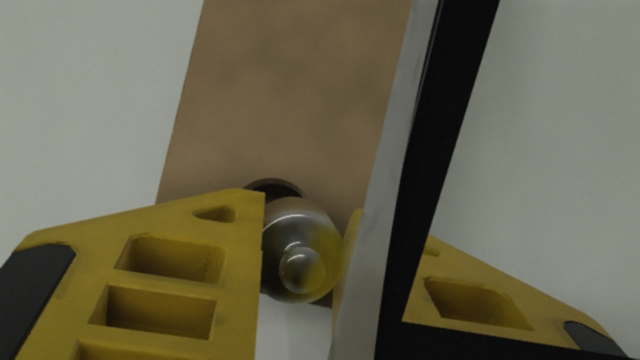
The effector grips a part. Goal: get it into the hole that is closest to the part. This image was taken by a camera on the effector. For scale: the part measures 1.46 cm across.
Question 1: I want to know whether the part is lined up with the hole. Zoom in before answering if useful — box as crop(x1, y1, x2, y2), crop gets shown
crop(200, 120, 400, 320)
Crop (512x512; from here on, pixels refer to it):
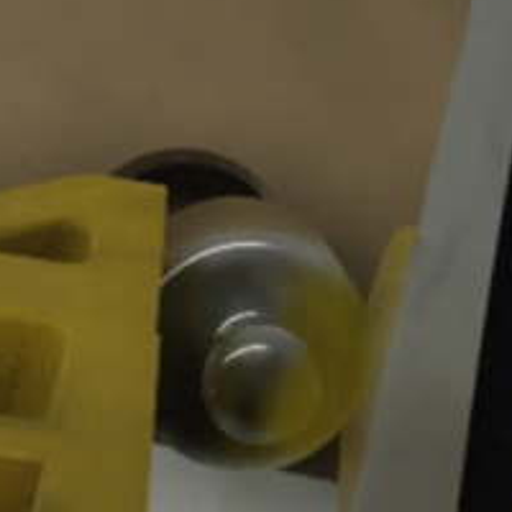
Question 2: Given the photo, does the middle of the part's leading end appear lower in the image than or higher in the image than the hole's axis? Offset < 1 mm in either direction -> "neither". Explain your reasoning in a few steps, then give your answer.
Leading end at [231, 304], hole at [182, 261]
Gap along the axis ≈ 5.7 mm
Pushed straight in, it lands at [231, 305]
Its miss has a component of 44.1 px down in the image
Scale that way ≈ 14.79 px/mm
Offset = 44.1 / 14.79 = 3.0 mm
Final answer: Lower
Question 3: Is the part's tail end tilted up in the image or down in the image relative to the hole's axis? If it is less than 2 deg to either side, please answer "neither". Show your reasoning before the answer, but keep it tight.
Leading end at [231, 304]
20 mm back along its center line: [261, 387]
If it were straight, that would be at [232, 303]
The difference has a component of 84.5 px down in the image
At about 18.42 px/mm, that's 84.5 / 18.42 = 4.6 mm
Its tail end leans asin(4.6 / 20) = 13° that way, so its leading end points up in the image
Final answer: Down
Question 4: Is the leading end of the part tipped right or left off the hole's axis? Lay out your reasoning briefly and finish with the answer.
Leading end at [231, 304]
20 mm back along its center line: [261, 387]
If it were straight, that would be at [232, 303]
The difference has a component of 29.2 px right
At about 18.34 px/mm, that's 29.2 / 18.34 = 1.6 mm
Its tail end leans asin(1.6 / 20) = 5° that way, so its leading end points left
Final answer: Left
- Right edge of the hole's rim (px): [295, 261]
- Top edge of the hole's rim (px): [182, 148]
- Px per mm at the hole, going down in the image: 14.8
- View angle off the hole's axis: 2 deg
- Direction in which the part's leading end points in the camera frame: [-0.12, -0.15, 0.98]
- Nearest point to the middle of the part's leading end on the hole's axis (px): [180, 258]
